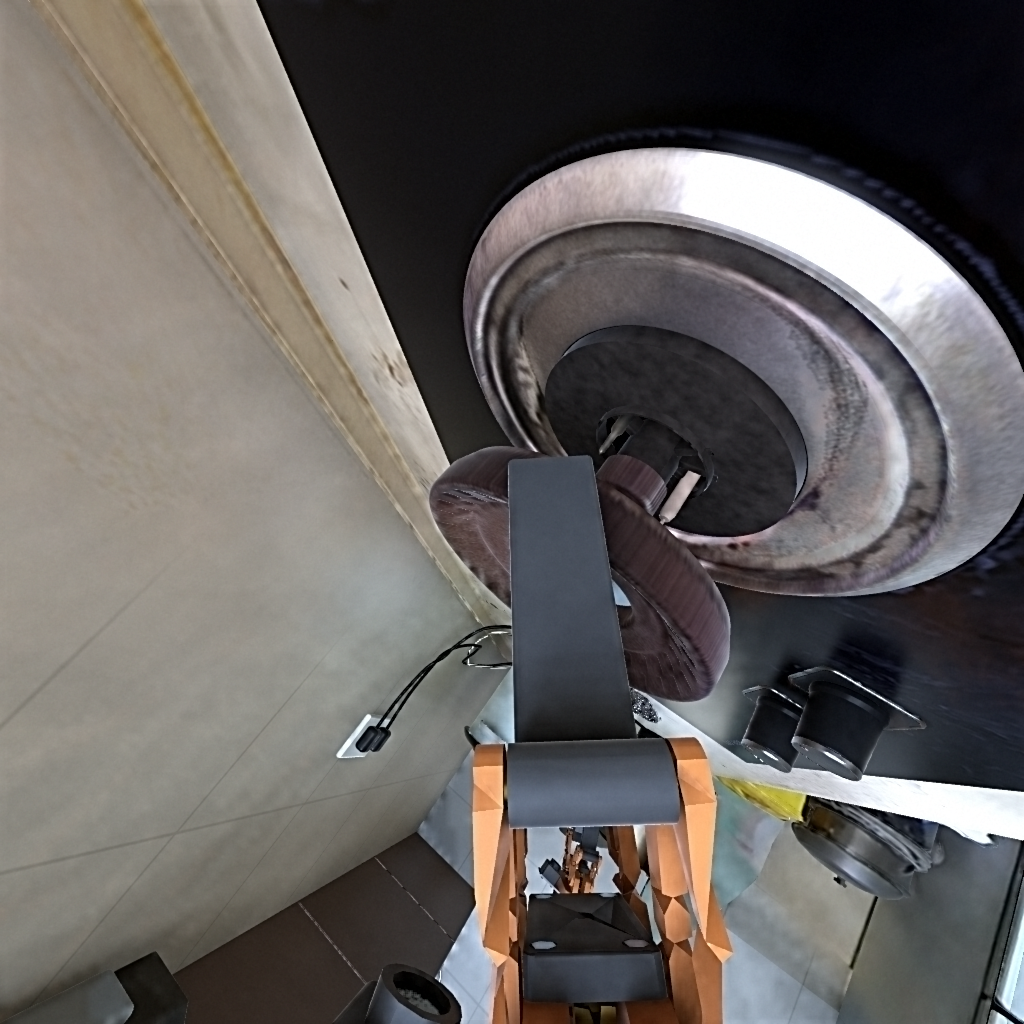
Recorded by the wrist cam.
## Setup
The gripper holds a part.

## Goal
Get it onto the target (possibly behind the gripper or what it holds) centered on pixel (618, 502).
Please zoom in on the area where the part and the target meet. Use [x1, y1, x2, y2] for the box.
[360, 310, 780, 730]
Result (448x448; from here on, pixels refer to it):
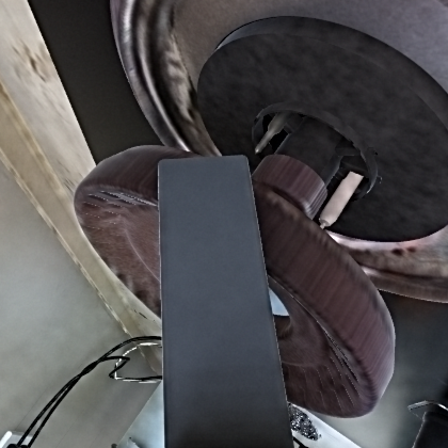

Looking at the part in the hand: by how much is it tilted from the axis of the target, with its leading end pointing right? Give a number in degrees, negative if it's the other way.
+1

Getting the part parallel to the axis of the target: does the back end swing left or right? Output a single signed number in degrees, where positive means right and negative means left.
+1

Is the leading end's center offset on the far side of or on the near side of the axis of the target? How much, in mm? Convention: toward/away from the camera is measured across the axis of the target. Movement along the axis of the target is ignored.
0.2 mm to the far side

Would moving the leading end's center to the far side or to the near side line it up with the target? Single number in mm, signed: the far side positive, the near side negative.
-0.2

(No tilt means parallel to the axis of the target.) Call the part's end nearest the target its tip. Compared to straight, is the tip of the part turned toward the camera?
No

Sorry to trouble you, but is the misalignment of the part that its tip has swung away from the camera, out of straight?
Yes
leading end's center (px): (233, 266)
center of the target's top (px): (276, 204)
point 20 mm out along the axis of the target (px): (248, 245)
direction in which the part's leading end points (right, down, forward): [0.60, -0.71, 0.37]
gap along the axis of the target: 30.1 mm
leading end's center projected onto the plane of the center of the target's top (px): (276, 205)
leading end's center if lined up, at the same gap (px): (233, 266)
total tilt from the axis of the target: 4°
